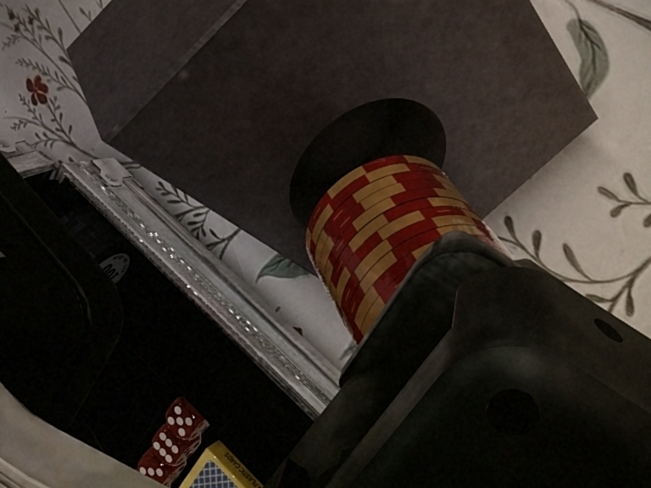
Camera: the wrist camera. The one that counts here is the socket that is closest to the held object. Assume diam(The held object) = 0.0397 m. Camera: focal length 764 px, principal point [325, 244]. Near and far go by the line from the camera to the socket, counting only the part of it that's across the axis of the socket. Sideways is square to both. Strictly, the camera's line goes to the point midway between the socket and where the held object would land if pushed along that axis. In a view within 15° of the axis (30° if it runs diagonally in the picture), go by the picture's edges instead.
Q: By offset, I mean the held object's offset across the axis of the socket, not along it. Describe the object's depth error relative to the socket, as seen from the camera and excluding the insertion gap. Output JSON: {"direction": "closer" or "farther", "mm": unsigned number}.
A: {"direction": "farther", "mm": 1.9}
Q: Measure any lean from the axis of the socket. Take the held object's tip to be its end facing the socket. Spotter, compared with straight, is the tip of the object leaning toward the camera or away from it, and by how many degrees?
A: Away from the camera, 4°
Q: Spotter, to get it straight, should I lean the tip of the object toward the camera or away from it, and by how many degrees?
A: Toward the camera, 4°
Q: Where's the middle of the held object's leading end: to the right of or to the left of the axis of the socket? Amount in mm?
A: 5.2 mm left
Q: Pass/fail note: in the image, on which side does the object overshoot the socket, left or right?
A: Left
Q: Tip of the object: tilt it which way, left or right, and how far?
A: 2° to the left
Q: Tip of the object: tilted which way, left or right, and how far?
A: 2° to the right
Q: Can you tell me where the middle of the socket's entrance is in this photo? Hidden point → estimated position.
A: [370, 174]
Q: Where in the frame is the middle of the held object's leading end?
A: [380, 222]
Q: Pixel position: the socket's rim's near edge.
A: [331, 121]
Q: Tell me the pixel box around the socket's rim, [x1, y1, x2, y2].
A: [289, 98, 446, 241]
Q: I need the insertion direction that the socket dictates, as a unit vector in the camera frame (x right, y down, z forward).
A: [-0.41, -0.64, 0.65]
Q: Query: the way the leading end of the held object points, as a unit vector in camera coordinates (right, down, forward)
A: [-0.35, -0.62, 0.70]
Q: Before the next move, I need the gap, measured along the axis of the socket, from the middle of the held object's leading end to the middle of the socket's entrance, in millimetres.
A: 13.3
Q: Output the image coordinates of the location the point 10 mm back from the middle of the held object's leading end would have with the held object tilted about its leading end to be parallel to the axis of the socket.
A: [399, 248]
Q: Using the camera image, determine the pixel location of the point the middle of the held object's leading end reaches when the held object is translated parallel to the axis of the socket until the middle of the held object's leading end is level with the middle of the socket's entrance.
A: [357, 190]
